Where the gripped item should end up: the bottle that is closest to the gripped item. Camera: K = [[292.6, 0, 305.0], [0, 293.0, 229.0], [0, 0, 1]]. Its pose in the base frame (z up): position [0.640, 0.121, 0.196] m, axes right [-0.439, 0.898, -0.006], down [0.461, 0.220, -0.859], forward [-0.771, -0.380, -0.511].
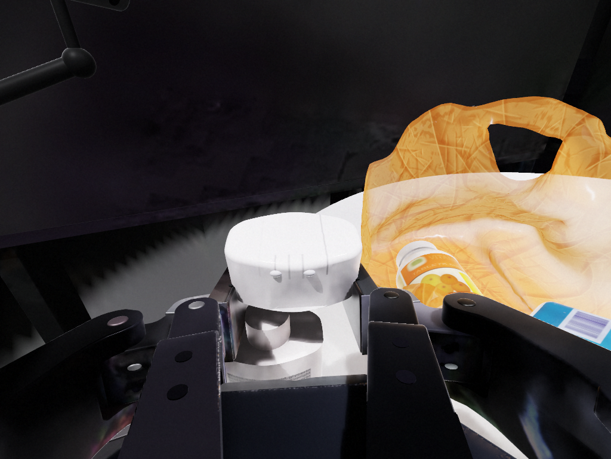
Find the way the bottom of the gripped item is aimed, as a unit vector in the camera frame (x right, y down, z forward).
[0.00, 0.81, 0.58]
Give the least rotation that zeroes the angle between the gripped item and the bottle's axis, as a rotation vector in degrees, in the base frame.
[2, -4, 0]
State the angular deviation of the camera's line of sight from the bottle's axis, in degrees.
44 degrees
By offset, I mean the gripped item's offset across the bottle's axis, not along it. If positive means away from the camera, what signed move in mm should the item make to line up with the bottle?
-1.1 mm
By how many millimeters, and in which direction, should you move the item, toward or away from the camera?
1.1 mm toward the camera
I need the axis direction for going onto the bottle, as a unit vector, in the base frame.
[0.00, 0.00, -1.00]
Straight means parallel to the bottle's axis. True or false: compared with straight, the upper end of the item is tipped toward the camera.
True
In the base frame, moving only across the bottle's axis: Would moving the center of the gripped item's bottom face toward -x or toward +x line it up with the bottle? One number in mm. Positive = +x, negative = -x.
7.3
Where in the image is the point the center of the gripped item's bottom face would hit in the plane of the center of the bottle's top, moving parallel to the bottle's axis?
x=295, y=307
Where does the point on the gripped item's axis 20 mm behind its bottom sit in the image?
x=293, y=237
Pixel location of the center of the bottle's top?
x=266, y=312
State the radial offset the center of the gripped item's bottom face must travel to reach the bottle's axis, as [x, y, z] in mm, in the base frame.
[7.3, -9.3, 0.0]
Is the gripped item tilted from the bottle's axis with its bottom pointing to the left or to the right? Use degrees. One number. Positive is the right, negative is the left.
0
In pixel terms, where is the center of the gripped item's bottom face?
x=295, y=279
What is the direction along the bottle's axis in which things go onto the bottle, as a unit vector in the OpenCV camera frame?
[0.01, 0.86, 0.51]
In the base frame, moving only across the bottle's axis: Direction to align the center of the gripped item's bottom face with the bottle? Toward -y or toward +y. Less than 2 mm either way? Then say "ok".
-y
